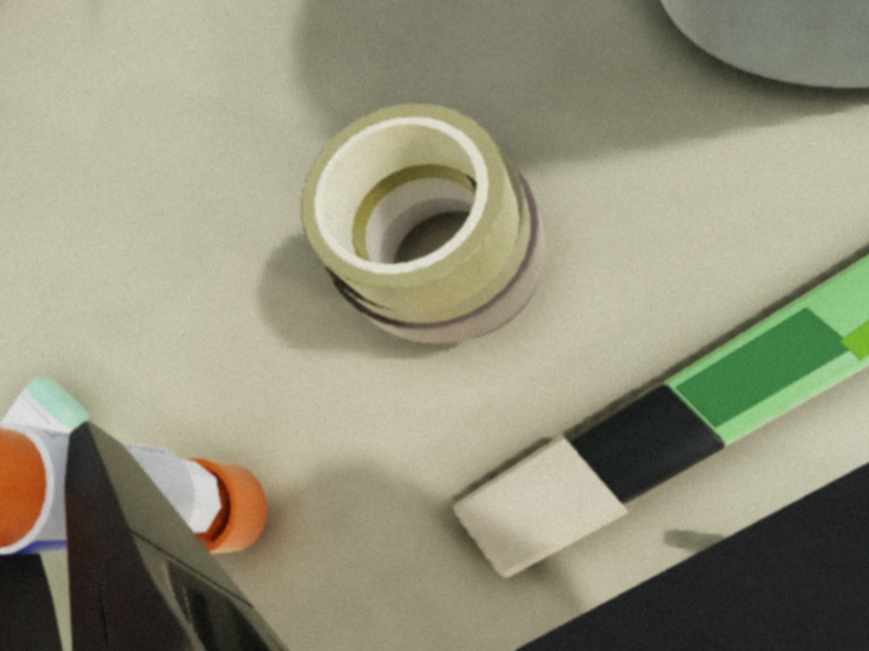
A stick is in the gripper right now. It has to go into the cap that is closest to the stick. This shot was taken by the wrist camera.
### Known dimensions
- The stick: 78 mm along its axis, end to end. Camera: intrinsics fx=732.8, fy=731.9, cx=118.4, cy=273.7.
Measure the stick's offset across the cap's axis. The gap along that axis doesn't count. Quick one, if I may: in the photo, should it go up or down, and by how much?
Down, 1.5 mm
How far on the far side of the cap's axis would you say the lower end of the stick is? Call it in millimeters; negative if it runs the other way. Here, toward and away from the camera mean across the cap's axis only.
+0.5
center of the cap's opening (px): (195, 505)
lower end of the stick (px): (188, 498)
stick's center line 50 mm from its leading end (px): (57, 490)
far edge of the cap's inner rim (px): (160, 503)
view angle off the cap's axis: 28°
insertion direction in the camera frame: [0.55, 0.27, 0.79]
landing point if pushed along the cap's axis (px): (193, 498)
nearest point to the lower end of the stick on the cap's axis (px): (189, 505)
